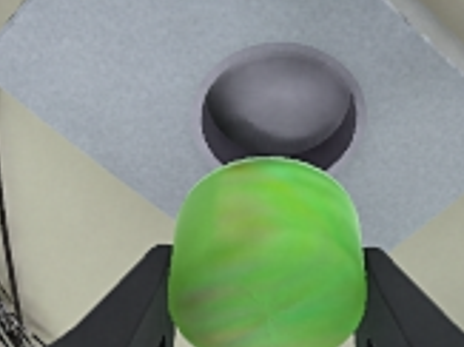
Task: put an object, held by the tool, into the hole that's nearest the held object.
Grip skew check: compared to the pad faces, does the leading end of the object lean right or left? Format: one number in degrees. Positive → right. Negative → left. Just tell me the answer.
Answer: 0

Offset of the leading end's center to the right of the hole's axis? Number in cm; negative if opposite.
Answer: -0.23

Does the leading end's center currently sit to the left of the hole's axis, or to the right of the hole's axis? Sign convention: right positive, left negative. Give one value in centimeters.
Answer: -0.23

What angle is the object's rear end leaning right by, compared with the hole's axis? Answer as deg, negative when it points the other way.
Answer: 0

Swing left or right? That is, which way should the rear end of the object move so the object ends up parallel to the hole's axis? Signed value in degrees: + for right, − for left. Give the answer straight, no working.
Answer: 0
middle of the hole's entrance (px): (278, 121)
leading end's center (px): (267, 228)
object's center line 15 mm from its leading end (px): (266, 292)
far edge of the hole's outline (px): (279, 185)
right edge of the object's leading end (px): (357, 226)
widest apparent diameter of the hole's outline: 156 px
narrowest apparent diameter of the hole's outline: 133 px
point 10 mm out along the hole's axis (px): (279, 148)
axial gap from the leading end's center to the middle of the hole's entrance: 3.15 cm
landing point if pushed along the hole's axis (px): (267, 130)
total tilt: 1 degree
